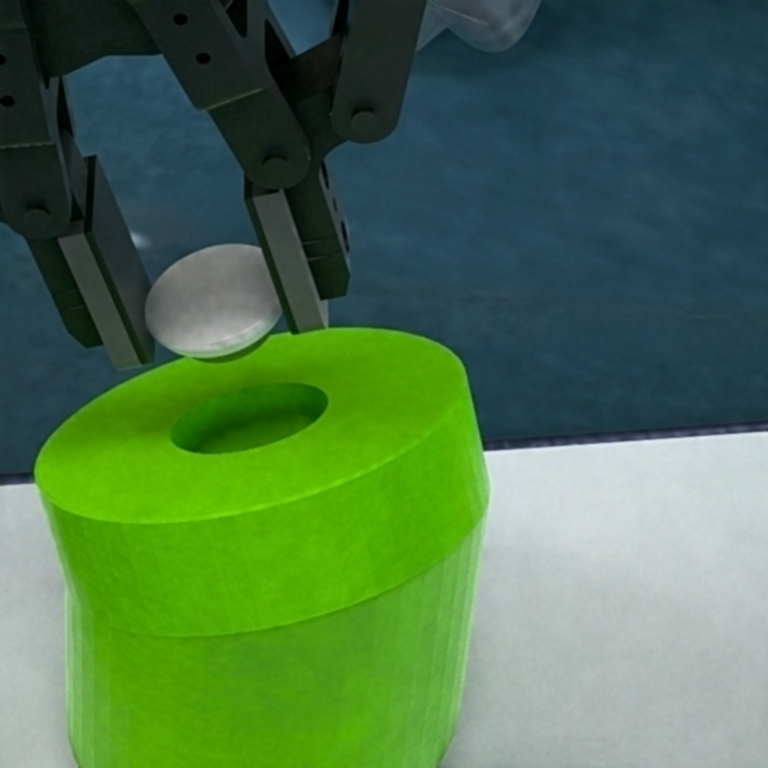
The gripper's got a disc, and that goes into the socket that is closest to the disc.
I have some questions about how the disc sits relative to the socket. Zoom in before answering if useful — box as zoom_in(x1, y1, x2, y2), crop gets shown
zoom_in(80, 230, 410, 560)
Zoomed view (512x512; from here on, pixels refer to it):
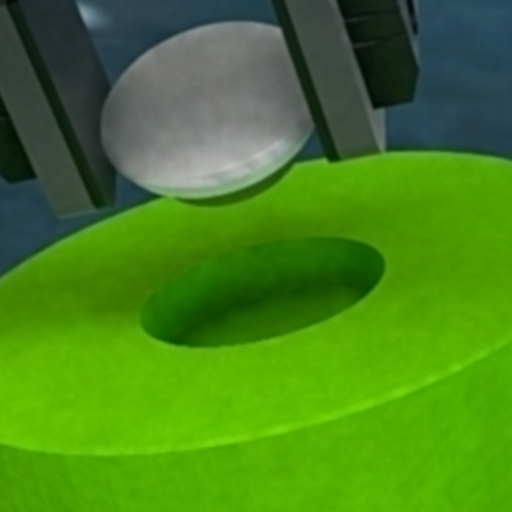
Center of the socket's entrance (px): (262, 290)
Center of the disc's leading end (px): (229, 151)
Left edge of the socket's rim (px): (139, 321)
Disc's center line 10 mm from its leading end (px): (207, 94)
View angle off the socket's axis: 68°
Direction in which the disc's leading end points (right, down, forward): [0.24, 0.68, 0.69]
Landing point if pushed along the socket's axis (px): (264, 291)
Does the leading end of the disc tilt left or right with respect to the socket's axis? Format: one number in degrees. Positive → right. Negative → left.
5
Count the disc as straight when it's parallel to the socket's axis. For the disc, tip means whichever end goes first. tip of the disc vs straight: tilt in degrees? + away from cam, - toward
+22°
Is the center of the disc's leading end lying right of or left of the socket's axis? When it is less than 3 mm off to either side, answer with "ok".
ok
